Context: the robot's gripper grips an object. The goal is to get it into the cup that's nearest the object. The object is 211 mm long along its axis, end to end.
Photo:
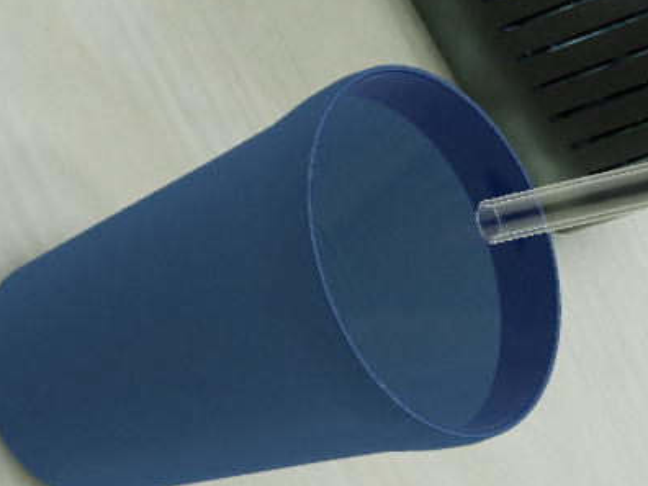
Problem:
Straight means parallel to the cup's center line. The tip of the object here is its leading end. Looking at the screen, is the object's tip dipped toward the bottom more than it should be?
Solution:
No
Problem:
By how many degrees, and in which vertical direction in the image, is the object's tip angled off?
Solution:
6° up
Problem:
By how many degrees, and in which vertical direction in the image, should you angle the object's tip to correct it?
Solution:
6° down
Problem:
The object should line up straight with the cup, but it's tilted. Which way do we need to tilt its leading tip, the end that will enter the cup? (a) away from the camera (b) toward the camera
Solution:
a
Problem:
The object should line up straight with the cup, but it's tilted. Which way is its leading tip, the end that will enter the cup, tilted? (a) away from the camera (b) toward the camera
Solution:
b
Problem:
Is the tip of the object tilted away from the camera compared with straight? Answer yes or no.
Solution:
no
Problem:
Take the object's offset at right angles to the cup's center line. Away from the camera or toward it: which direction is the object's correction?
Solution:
Away from the camera.
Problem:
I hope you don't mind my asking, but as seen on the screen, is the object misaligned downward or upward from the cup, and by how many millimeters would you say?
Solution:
Upward, 2.3 mm
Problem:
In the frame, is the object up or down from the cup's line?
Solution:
It's up from the line in the frame.
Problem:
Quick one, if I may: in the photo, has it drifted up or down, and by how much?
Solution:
Up, 2.3 mm
